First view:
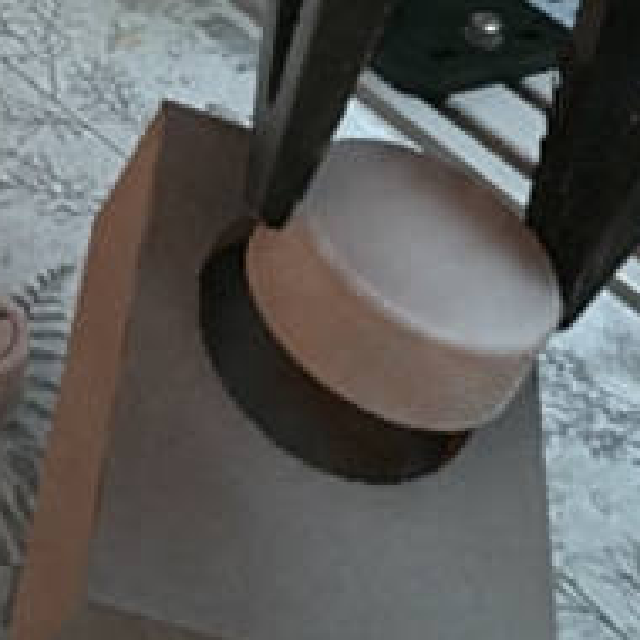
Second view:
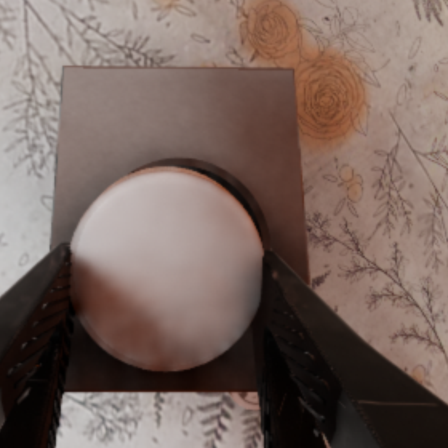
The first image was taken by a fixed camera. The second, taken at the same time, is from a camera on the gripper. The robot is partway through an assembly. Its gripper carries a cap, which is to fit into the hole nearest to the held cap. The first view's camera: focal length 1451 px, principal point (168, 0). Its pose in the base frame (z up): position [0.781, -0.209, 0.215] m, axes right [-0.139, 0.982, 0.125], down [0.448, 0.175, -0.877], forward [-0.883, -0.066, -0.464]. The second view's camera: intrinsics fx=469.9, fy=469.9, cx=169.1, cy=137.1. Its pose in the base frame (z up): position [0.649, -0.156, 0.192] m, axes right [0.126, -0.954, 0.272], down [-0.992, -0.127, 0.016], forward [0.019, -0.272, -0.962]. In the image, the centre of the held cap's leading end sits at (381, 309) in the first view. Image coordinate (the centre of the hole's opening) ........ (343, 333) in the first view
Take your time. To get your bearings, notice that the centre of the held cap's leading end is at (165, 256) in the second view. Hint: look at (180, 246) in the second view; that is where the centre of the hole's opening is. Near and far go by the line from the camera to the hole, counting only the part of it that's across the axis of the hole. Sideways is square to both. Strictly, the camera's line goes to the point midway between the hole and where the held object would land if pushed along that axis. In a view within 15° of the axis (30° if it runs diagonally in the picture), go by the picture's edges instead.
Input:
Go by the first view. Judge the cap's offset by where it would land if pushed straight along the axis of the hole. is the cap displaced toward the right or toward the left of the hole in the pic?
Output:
toward the right
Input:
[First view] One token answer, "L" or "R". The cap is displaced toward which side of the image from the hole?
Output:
R
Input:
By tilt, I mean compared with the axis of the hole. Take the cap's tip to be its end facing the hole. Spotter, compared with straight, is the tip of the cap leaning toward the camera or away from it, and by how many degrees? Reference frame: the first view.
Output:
Toward the camera, 11°
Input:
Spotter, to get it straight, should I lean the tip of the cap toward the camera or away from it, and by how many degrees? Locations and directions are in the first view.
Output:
Away from the camera, 11°
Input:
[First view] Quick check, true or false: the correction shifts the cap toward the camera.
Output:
True
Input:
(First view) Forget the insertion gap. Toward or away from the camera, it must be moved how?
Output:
Toward the camera
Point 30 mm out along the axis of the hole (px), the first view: (451, 209)
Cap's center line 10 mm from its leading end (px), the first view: (416, 257)
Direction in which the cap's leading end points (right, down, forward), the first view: [-0.37, 0.79, 0.49]
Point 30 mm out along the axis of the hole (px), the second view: (188, 237)
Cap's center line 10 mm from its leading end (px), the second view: (166, 266)
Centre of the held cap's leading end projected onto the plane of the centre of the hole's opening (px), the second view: (165, 256)
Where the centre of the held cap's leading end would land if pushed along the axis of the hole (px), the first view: (366, 326)
